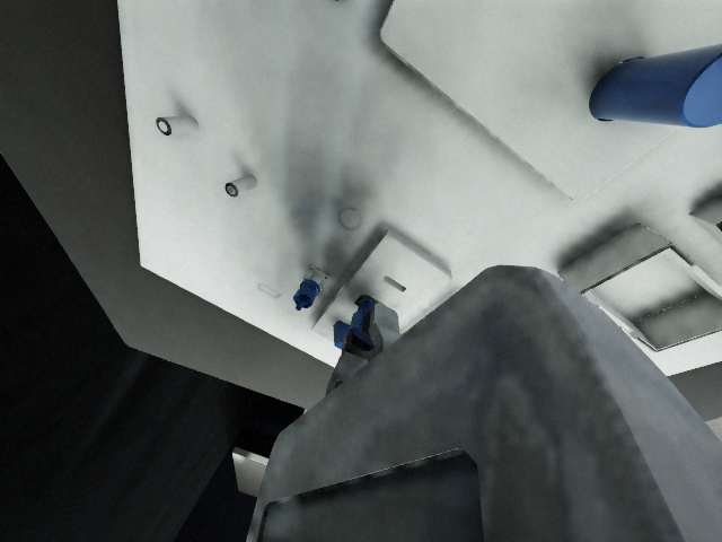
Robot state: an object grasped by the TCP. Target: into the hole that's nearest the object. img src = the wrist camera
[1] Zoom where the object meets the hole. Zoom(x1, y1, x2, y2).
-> zoom(310, 240, 430, 360)
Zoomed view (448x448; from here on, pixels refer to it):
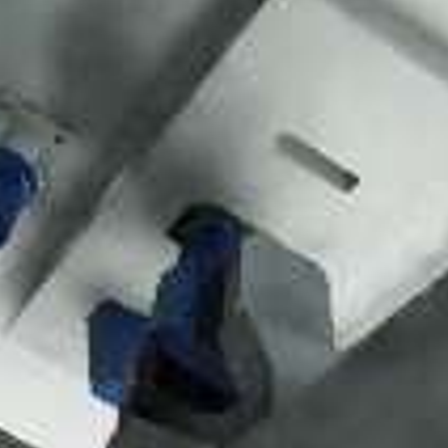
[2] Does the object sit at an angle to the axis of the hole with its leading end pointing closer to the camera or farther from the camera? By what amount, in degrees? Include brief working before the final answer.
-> If it were straight, the object would be seen about 46° from end-on
It's seen about 45° from end-on
Its tail end leans 46 - 45 = 1° closer to the camera, so its leading end points farther from the camera
Answer: 1 deg farther
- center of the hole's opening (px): (230, 243)
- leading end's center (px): (228, 251)
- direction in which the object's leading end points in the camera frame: [0.14, -0.58, 0.80]
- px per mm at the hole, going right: 5.1
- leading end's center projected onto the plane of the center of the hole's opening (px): (230, 243)
